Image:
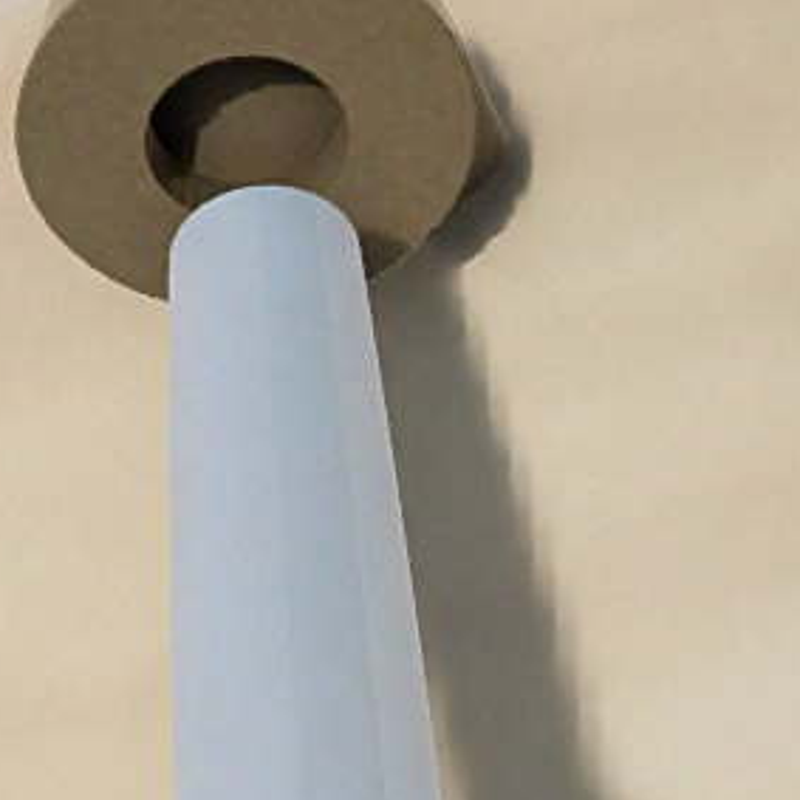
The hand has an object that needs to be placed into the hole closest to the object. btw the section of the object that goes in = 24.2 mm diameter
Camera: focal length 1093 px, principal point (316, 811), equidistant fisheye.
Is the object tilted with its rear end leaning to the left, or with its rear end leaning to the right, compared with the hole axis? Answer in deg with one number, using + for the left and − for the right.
-0.8

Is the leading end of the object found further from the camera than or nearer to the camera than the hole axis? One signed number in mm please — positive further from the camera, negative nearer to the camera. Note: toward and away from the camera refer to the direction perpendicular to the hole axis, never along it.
+4.1

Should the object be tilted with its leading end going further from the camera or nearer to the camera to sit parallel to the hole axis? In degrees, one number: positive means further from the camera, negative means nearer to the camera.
+3.4
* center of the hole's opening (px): (247, 142)
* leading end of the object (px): (264, 257)
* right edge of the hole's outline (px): (349, 138)
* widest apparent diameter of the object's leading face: 189 px
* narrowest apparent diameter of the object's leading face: 140 px
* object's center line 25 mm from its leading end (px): (275, 394)
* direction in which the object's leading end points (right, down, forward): [-0.08, -0.93, 0.36]
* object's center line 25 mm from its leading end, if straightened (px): (272, 385)
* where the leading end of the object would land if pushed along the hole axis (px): (259, 165)
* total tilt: 3.5 degrees
